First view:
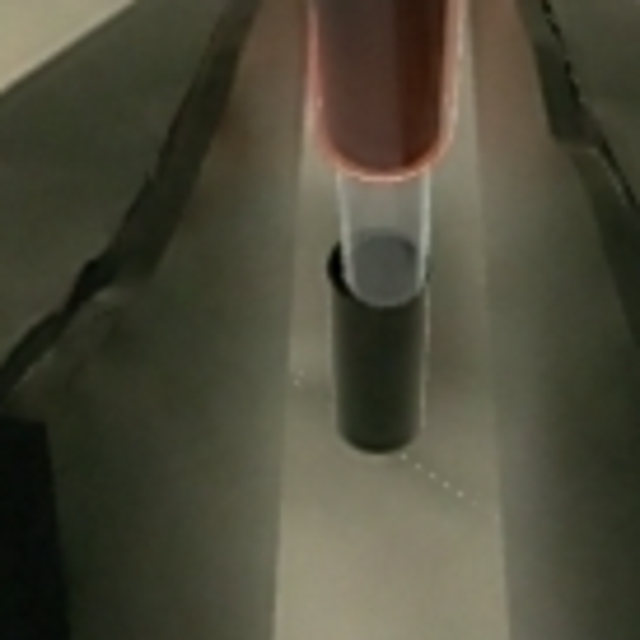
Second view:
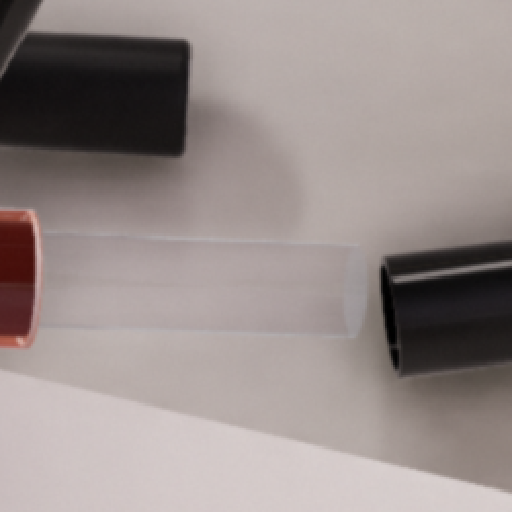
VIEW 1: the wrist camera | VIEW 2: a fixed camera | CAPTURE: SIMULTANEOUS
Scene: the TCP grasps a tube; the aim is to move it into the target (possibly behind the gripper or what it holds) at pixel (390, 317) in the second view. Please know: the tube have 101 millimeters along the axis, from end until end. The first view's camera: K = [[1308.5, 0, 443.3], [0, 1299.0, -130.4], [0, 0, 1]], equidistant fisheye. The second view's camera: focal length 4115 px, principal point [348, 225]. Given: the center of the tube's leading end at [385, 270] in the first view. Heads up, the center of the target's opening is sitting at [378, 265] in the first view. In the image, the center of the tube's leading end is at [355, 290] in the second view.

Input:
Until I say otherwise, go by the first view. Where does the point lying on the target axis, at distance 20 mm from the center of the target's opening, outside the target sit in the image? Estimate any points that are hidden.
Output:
[378, 162]
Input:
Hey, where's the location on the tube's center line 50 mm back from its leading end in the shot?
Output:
[382, 44]
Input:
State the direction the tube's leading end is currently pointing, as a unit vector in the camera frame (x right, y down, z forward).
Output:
[-0.03, 0.69, 0.73]
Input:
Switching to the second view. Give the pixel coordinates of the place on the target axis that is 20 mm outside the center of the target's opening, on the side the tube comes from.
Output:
[209, 341]
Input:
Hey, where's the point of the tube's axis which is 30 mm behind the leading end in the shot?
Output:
[84, 281]
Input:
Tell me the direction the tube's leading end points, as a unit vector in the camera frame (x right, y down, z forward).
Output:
[0.97, 0.04, 0.25]
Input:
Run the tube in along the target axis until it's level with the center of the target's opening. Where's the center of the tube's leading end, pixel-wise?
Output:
[387, 286]
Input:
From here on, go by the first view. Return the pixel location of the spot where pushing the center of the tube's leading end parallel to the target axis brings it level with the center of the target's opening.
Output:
[385, 287]
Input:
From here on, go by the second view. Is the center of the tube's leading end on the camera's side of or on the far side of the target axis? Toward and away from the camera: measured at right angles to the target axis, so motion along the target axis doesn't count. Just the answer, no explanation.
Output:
Camera's side
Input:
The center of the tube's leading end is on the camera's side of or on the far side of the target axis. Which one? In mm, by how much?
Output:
Camera's side, 1.8 mm
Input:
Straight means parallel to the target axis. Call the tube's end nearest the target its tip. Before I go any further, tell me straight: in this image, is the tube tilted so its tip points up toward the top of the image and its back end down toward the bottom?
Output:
No
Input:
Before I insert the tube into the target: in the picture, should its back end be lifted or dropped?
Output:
Dropped
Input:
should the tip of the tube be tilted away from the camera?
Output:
no
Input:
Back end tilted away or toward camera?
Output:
toward
